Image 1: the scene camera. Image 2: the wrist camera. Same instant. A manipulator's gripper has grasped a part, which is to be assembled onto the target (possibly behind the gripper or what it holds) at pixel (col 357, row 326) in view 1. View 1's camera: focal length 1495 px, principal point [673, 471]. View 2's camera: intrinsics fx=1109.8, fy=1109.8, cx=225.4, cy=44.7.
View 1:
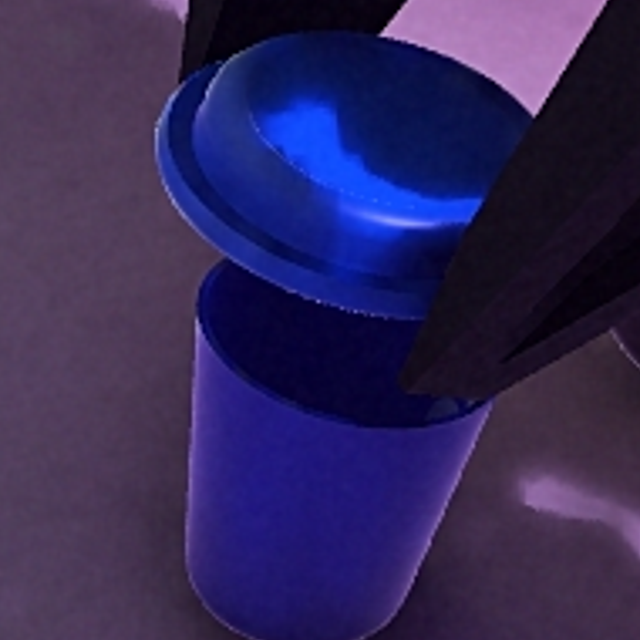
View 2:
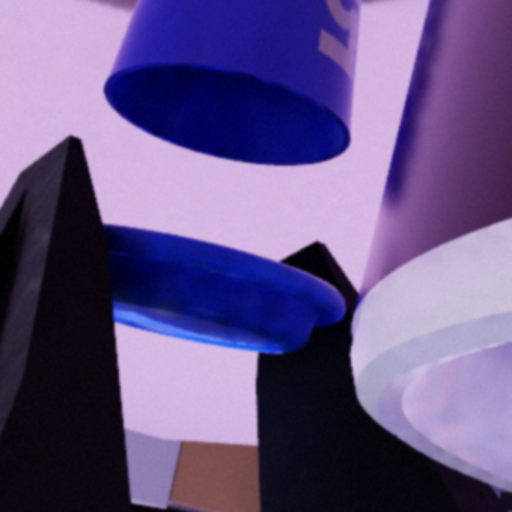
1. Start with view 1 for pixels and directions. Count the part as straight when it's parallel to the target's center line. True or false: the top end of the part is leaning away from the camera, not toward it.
False
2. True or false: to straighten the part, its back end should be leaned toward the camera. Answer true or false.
false
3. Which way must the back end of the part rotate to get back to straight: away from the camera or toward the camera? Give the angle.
Away from the camera, 4°
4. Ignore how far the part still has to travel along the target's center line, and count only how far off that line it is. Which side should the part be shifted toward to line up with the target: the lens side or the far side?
the far side
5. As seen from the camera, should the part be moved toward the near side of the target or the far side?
far
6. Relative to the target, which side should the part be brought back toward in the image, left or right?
Right
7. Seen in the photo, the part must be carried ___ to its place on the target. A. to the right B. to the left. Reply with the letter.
A
